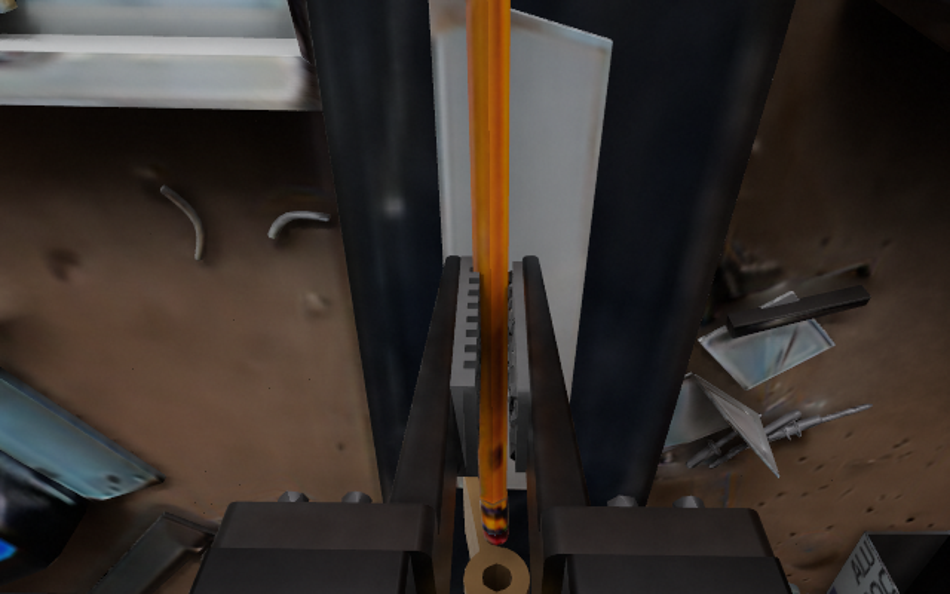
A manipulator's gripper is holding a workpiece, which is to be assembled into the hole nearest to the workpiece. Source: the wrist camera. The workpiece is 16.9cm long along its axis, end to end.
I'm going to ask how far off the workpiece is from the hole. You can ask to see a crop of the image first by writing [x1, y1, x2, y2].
[450, 444, 600, 594]
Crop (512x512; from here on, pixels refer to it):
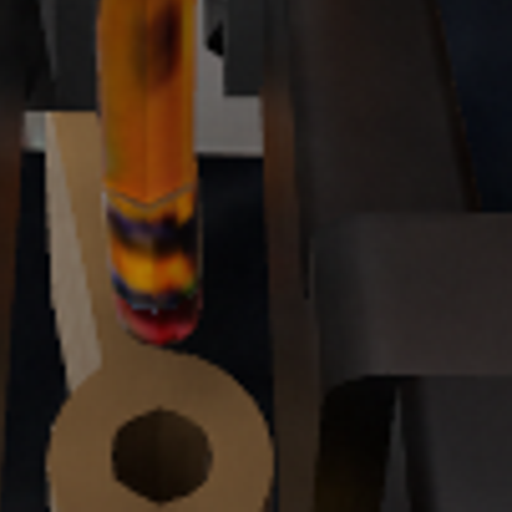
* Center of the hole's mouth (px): (160, 455)
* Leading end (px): (157, 318)
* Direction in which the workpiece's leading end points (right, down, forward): [0.04, 0.80, 0.60]
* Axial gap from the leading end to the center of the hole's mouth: 12.2 mm
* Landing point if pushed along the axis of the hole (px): (157, 390)

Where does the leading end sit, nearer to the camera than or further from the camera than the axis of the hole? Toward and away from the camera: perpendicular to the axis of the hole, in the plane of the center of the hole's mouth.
Further

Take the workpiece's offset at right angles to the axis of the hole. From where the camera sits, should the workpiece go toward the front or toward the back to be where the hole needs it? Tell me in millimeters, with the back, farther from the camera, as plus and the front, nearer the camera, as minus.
-6.3 mm
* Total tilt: 1°
